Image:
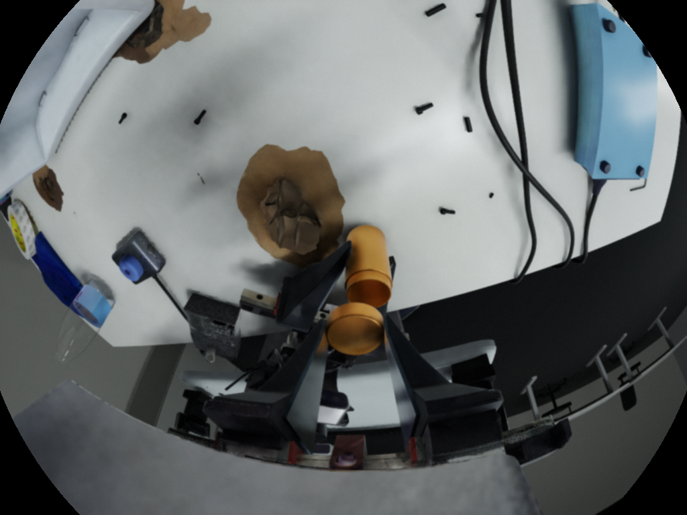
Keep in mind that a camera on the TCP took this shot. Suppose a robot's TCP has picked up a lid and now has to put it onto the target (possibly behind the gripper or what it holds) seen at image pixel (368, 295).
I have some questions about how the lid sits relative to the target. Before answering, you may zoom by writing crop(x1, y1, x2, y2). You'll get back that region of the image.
crop(300, 250, 410, 360)
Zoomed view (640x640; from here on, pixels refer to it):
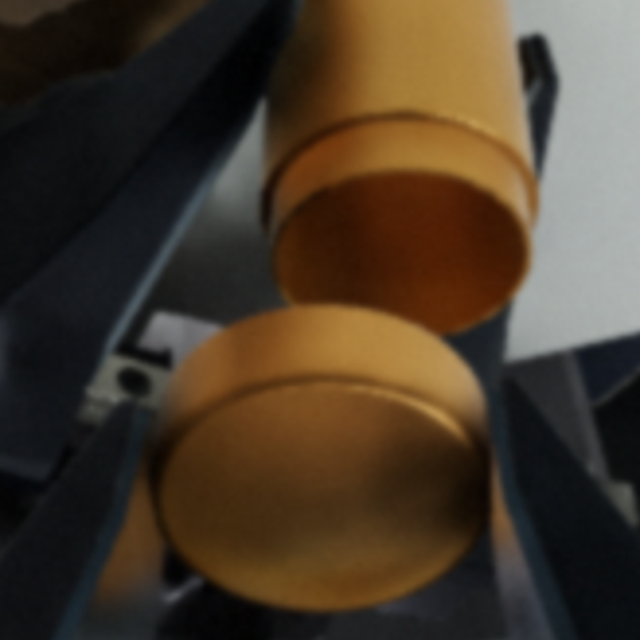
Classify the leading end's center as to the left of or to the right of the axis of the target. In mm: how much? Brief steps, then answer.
Leading end at (322,433), target at (401,261)
Gap along the axis ≈ 27.7 mm
Pushed straight on, it lands at (324,231)
Its miss has a component of 77.1 px left
Scale that way ≈ 8.77 px/mm
Offset = 77.1 / 8.77 = 8.8 mm
Answer: 8.8 mm left
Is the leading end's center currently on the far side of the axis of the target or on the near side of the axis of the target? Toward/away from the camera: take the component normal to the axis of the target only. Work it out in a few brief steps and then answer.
Leading end at (322,433), target at (401,261)
Gap along the axis ≈ 27.7 mm
Pushed straight on, it lands at (324,231)
Its miss has a component of 31.6 px to the near side
Scale that way ≈ 5.85 px/mm
Offset = 31.6 / 5.85 = 5.4 mm
Answer: near side
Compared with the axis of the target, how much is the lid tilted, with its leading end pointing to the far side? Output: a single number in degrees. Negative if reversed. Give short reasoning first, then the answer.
Leading end at (322,433)
10 mm back along its center line: (322,504)
If it were straight, that would be at (321,517)
The difference has a component of 11.5 px to the near side
At about 5.43 px/mm, that's 11.5 / 5.43 = 2.1 mm
Its back end leans asin(2.1 / 10) = 12° that way, so its leading end points to the far side
Answer: 12
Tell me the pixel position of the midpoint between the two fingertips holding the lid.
(321,423)
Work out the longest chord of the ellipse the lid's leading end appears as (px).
331
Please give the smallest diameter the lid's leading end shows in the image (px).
240
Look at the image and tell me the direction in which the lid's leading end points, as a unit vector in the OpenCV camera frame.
[0.04, -0.47, 0.88]
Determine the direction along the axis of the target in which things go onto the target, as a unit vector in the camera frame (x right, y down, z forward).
[0.04, -0.64, 0.76]
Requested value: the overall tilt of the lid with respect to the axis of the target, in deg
12
